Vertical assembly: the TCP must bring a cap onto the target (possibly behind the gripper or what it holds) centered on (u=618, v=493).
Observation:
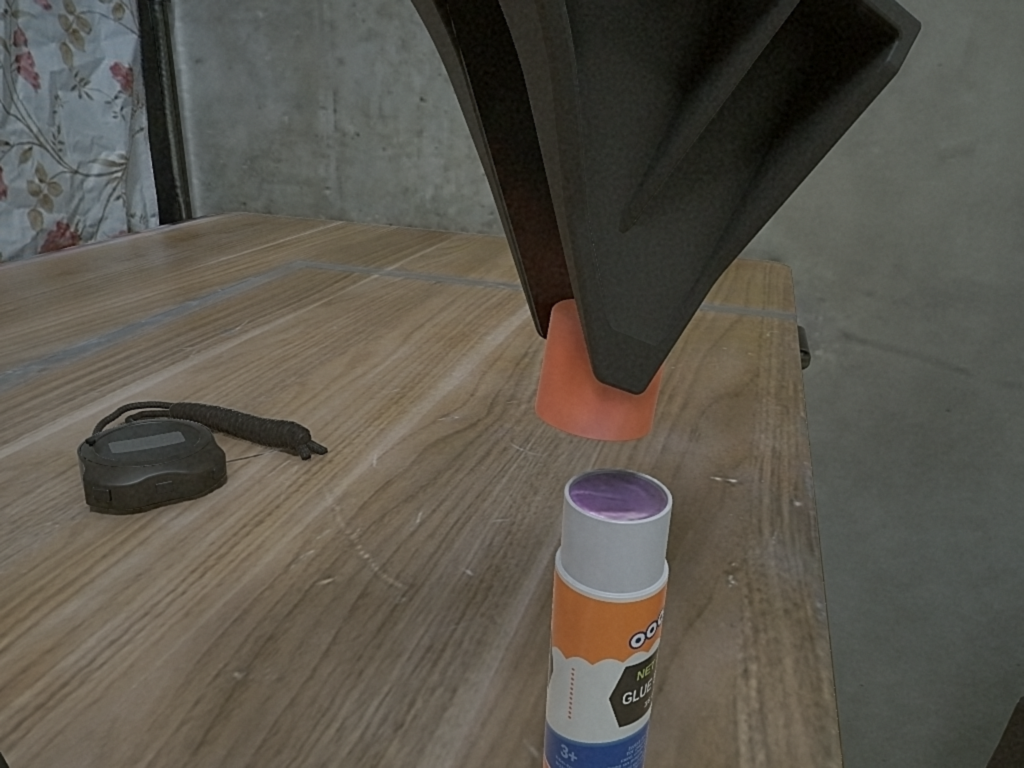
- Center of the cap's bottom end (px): [592, 416]
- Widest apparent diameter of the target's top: 110 px
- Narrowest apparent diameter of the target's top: 54 px
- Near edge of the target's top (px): [616, 522]
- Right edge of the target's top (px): [673, 498]
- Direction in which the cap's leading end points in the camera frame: [-0.13, 0.93, 0.34]
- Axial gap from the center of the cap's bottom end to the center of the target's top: 15.5 mm
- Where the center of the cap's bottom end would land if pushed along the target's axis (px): [588, 475]
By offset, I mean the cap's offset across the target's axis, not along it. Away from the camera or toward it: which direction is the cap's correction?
Toward the camera.
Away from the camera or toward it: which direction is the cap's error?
Away from the camera.
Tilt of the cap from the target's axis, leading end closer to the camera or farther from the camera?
Closer
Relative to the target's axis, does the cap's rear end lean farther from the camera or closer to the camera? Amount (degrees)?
3° farther
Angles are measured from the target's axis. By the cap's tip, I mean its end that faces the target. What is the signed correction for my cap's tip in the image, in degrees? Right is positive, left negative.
6°
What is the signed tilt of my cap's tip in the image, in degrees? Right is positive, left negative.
-6°
